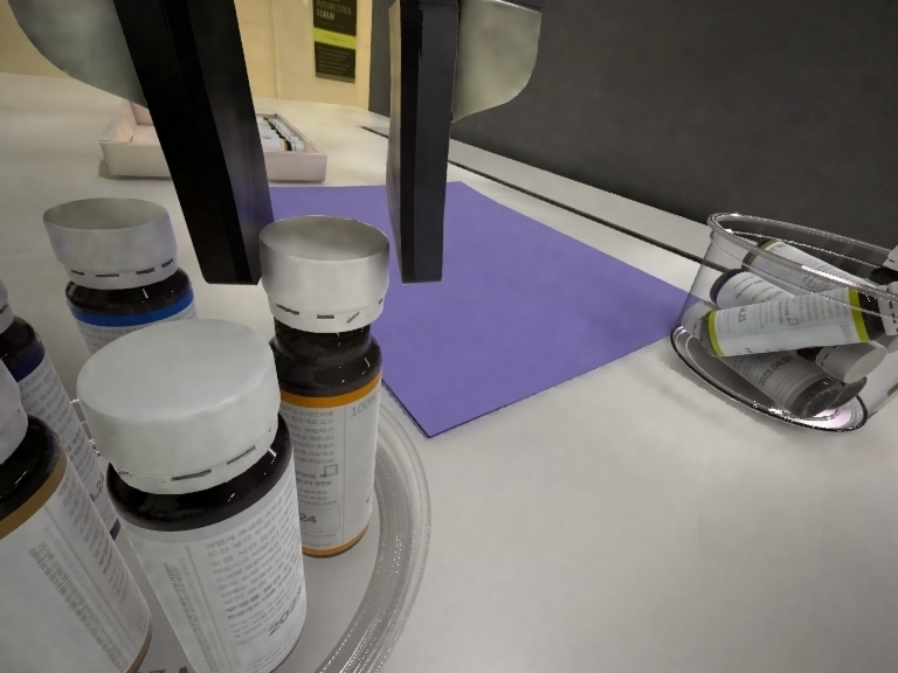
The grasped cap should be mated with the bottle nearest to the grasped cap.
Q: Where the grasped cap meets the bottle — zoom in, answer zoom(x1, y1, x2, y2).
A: zoom(240, 170, 460, 390)
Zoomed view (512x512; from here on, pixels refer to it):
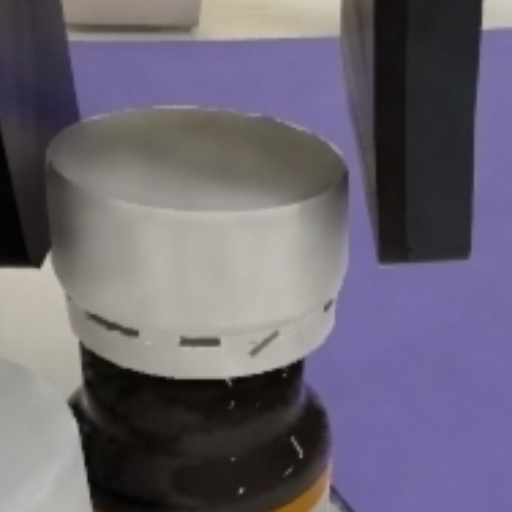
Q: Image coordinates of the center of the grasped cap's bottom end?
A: (206, 310)
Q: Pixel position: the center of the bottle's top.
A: (195, 336)
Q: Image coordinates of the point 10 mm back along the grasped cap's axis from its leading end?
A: (203, 195)
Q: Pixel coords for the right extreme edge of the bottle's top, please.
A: (305, 336)
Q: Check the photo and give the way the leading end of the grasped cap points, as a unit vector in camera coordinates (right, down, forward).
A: [-0.14, 0.83, 0.54]
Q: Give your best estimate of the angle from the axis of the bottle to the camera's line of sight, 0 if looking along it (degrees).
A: 59°
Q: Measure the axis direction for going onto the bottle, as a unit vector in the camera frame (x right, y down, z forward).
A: [-0.15, 0.83, 0.54]
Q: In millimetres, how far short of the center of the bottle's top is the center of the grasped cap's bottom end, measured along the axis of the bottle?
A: 4 mm
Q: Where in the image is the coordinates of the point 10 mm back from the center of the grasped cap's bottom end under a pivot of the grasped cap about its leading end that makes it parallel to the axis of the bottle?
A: (204, 195)
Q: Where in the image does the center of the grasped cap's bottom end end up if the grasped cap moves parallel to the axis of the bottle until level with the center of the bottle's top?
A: (207, 349)
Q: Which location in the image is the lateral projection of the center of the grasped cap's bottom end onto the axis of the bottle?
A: (194, 298)
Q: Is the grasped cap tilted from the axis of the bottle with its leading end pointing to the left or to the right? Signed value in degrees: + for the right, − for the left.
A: 0
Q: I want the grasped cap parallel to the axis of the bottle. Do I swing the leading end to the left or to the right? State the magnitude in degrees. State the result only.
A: 0°
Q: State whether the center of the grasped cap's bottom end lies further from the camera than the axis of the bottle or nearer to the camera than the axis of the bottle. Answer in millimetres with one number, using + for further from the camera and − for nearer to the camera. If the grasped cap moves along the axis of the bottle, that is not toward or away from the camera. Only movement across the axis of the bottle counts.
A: -2
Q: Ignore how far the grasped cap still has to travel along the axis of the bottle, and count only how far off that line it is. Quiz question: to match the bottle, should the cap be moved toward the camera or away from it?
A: Away from it
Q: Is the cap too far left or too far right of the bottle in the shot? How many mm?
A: Right, 1 mm
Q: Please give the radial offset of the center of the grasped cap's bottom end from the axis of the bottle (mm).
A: 2 mm
